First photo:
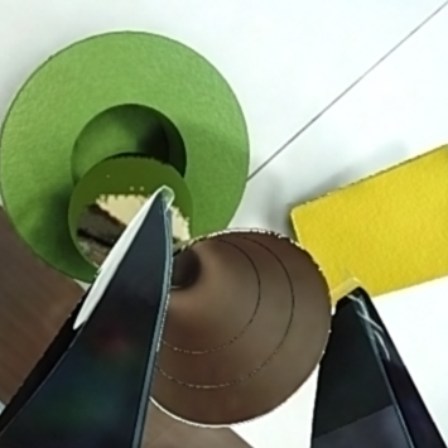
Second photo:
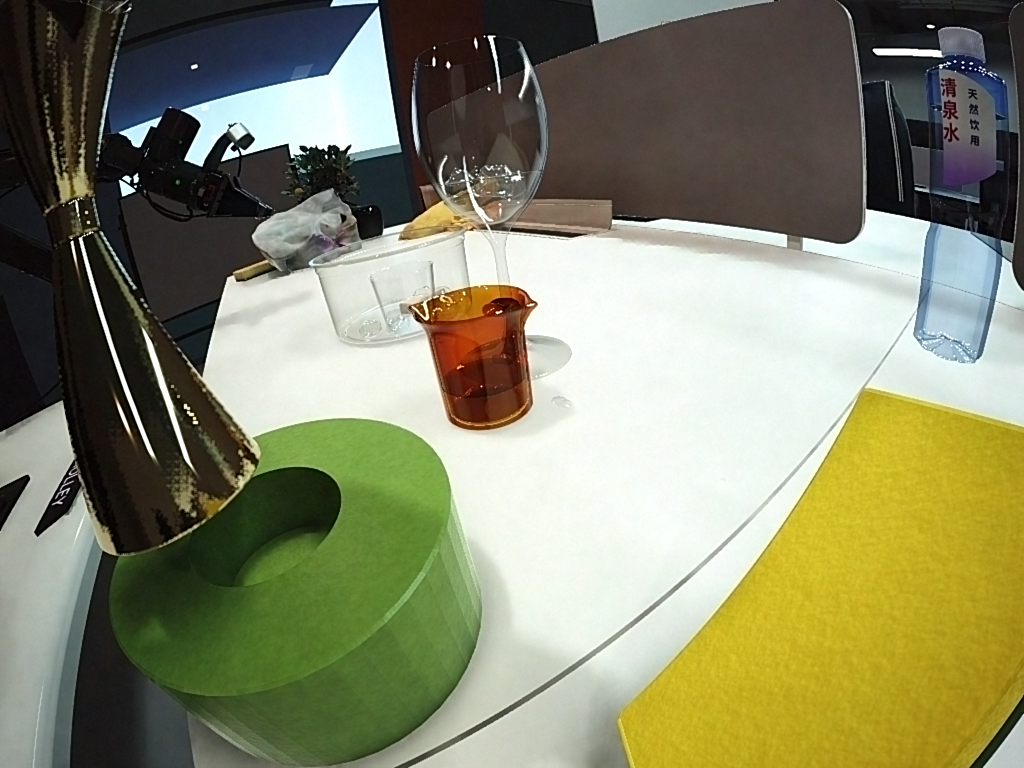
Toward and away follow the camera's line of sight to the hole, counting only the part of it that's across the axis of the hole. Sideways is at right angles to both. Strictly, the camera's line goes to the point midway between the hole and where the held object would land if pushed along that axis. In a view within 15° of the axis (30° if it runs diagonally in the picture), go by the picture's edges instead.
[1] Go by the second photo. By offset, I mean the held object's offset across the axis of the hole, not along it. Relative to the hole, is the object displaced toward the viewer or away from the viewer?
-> Toward the viewer
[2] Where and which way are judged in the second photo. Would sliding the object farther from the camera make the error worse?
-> No
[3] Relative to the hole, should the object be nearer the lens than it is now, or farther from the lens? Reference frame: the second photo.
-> Farther
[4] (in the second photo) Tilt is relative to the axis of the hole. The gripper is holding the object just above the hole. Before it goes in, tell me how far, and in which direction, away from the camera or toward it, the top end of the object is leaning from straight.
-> 4 degrees, away from the camera
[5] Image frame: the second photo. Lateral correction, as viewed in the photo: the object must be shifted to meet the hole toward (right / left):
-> Right
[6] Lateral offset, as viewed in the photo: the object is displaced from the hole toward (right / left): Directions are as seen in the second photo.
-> Left
